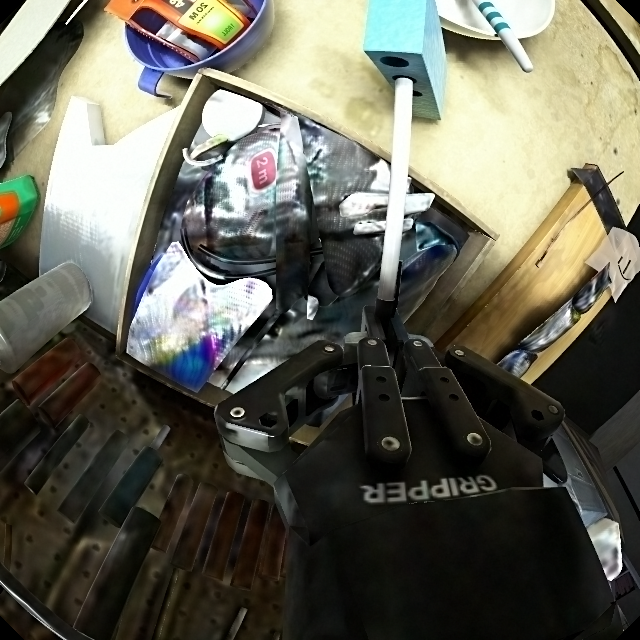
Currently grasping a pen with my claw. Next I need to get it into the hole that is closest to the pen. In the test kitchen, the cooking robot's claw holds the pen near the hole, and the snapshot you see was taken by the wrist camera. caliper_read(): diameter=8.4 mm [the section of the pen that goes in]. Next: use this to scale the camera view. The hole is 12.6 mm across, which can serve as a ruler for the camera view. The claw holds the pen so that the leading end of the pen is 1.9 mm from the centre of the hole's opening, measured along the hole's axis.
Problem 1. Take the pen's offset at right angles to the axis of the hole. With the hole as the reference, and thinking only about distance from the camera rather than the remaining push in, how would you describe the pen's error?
Closer to the camera than the target

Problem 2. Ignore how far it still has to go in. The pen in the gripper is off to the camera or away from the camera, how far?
To the camera, 3.5 mm.

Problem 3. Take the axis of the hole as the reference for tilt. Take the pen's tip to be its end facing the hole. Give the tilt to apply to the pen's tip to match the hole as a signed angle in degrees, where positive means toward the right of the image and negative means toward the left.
+4°

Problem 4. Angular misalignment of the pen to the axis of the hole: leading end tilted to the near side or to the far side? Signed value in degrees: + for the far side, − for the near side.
6
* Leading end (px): (404, 80)
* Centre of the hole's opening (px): (404, 79)
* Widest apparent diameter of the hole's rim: 26 px
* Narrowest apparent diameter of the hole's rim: 7 px
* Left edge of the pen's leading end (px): (395, 79)
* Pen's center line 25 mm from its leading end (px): (402, 126)
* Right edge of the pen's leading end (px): (412, 81)
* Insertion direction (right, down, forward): [0.11, -0.87, -0.48]
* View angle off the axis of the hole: 71 degrees
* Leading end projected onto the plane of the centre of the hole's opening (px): (404, 77)
